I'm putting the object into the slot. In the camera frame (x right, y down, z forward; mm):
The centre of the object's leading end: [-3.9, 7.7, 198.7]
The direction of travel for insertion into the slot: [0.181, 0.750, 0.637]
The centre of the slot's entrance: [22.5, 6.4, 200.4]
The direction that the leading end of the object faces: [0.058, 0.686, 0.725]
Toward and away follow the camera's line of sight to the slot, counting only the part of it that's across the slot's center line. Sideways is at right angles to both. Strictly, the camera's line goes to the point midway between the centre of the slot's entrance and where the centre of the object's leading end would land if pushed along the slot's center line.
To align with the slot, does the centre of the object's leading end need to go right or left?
Right
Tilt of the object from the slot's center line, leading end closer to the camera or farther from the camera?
Farther
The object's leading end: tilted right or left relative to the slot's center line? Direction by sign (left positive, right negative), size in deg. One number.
6
